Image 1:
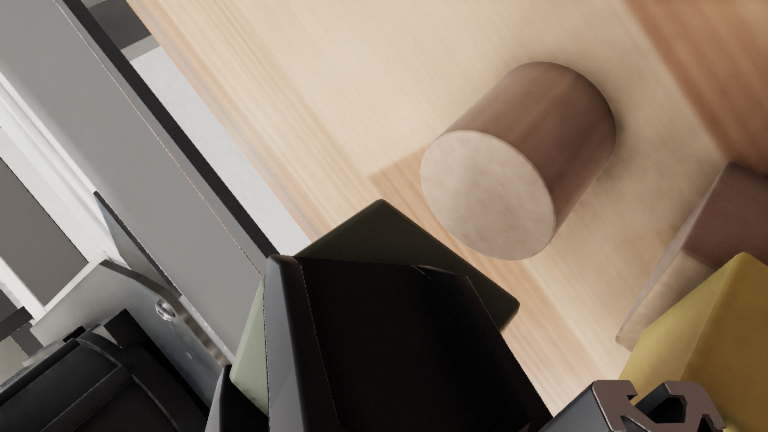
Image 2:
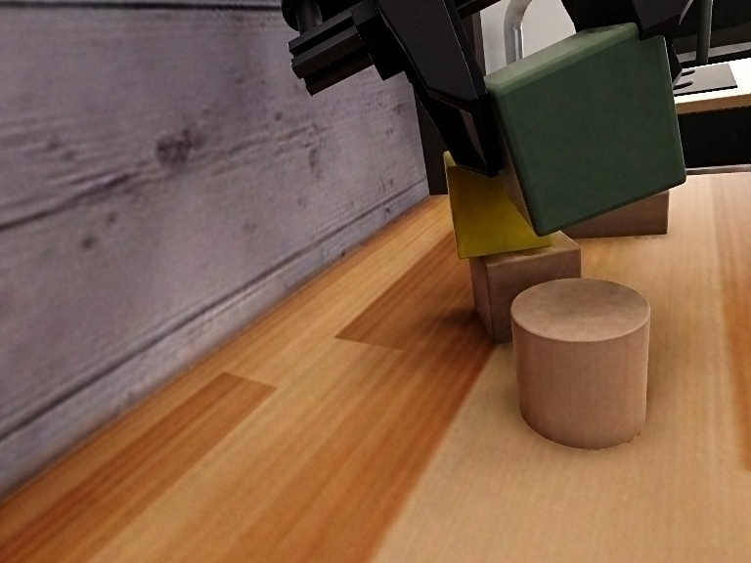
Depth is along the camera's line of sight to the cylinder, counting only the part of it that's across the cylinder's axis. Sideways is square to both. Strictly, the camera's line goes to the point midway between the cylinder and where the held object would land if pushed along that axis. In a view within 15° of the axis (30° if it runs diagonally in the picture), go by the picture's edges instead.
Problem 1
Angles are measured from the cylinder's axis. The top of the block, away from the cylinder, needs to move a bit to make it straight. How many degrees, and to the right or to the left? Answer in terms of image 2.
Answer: 12° to the right
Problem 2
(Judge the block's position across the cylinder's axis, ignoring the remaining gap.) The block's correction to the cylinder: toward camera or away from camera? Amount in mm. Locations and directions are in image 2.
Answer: Toward camera, 3.8 mm.
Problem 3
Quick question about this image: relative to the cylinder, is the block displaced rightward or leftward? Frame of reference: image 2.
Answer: It's displaced rightward.
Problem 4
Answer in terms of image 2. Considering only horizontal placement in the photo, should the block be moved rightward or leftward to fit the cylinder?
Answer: It should be moved leftward.
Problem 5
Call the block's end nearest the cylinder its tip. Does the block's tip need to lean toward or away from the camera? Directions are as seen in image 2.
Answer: It needs to lean toward the camera.
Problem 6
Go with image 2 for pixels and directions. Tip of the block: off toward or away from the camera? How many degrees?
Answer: Away, 5°
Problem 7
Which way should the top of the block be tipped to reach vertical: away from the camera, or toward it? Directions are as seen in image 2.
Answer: away
